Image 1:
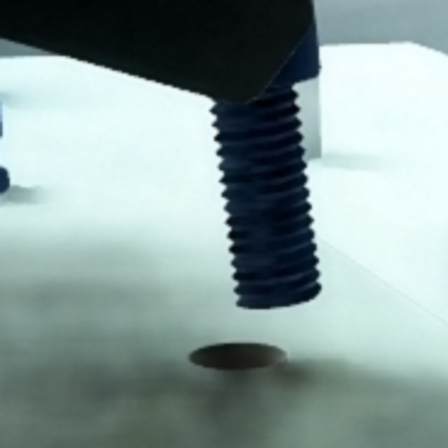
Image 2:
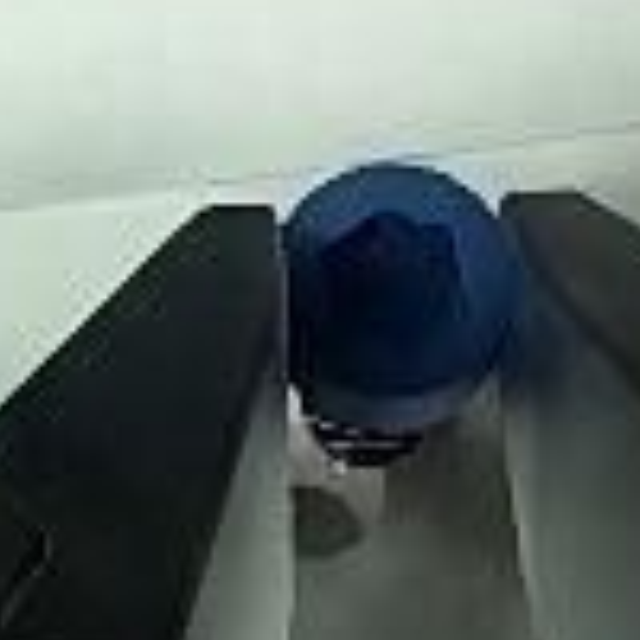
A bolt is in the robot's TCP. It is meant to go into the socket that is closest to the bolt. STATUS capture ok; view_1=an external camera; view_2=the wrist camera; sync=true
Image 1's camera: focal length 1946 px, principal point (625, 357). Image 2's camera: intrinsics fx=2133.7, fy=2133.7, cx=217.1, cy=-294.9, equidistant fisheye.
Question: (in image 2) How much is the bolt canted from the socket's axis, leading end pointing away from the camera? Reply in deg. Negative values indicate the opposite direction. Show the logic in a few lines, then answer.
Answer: Leading end at (365, 406)
20 mm back along its center line: (384, 321)
If it were straight, that would be at (397, 289)
The difference has a component of 33.9 px nearer to the camera
At about 17.05 px/mm, that's 33.9 / 17.05 = 2.0 mm
Its back end leans asin(2.0 / 20) = 6° that way, so its leading end points further from the camera
Answer: 6

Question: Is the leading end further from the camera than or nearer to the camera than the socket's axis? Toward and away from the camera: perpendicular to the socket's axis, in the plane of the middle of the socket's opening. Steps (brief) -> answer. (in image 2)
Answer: Image 2: leading end at (365, 406), socket at (313, 488)
Image 1: leading end at (279, 298), socket at (238, 354)
Let g be the gap along the axis, d the offset away from image 2's camera, and s the offset to the right in image 2
s ≈ 2.0 mm
In image 2 it looks 5.8 mm out along the axis: 0.29 g + 0.96 d - 0.02 s = 5.8
In image 1 it looks 5.2 mm out along the axis: 0.96 g - 0.03 d - 0.28 s = 5.2
Solving: g = 6.1 mm, d = 4.2 mm
Answer: Further

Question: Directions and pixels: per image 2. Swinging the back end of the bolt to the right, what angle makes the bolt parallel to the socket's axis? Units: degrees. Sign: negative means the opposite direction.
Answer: 1
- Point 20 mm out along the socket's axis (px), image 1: (231, 146)
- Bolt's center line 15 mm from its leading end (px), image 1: (258, 139)
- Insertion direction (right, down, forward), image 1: [-0.03, 0.96, 0.28]
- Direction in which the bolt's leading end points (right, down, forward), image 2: [0.01, 0.53, 0.85]
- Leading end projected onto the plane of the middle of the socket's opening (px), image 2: (357, 436)
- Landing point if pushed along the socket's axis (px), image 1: (281, 361)
